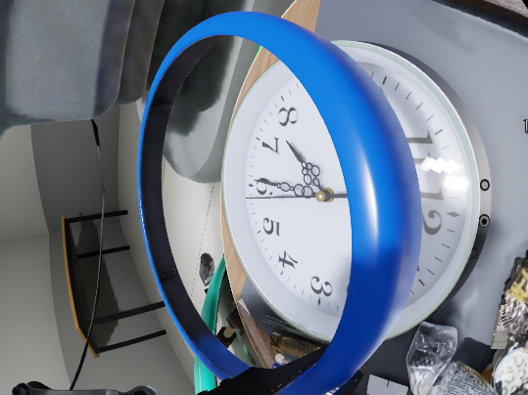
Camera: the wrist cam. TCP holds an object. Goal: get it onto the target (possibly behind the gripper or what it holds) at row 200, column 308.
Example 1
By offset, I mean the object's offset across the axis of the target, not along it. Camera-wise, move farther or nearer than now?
Nearer
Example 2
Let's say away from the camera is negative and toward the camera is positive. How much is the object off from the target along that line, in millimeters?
-34.7 mm
